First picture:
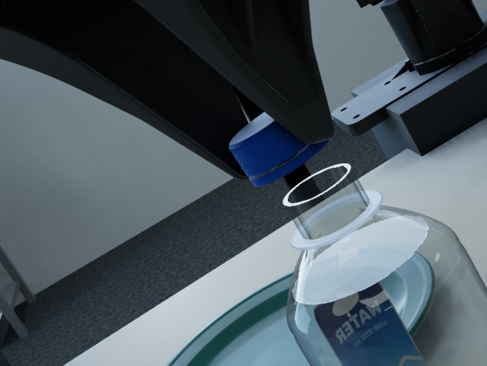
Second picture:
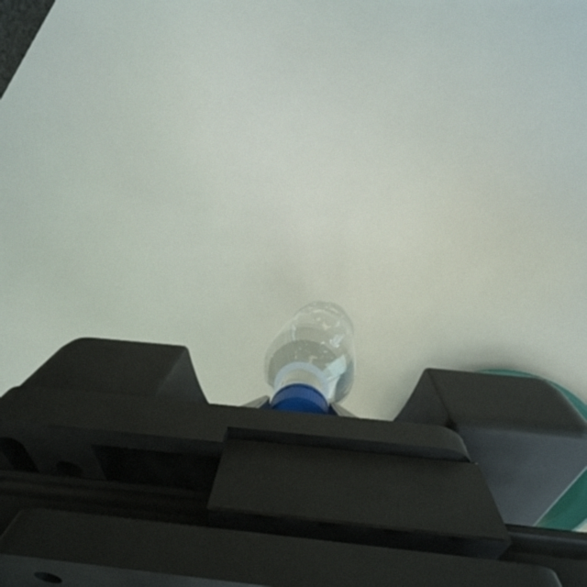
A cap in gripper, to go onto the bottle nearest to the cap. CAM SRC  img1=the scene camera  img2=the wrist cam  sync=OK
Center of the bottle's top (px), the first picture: [316, 184]
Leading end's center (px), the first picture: [294, 158]
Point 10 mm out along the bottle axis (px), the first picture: [301, 157]
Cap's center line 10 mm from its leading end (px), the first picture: [276, 131]
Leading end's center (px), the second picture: [299, 411]
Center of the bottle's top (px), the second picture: [297, 399]
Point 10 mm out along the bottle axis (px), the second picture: [293, 409]
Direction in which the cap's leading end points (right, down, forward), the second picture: [0.09, -0.17, 0.98]
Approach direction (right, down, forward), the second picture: [0.19, -0.17, 0.97]
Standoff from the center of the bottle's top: 10.2 mm
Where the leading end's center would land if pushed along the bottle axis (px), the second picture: [302, 401]
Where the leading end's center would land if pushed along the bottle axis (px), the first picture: [310, 185]
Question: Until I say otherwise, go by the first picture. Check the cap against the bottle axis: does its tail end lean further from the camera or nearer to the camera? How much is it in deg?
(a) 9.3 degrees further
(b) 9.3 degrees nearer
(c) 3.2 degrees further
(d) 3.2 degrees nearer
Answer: c
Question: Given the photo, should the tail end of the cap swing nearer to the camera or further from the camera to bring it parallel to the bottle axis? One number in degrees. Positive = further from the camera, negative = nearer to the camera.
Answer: -3.2
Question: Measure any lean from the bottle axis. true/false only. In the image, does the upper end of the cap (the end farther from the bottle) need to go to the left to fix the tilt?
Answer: false
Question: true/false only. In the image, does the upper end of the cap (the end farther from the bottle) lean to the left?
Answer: true
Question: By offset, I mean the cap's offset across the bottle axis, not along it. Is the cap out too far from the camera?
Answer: Yes
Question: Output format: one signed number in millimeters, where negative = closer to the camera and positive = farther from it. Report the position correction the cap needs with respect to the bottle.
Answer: -2.2
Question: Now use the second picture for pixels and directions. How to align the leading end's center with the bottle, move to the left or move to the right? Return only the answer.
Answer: Left
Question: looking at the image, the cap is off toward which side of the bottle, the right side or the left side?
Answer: the right side
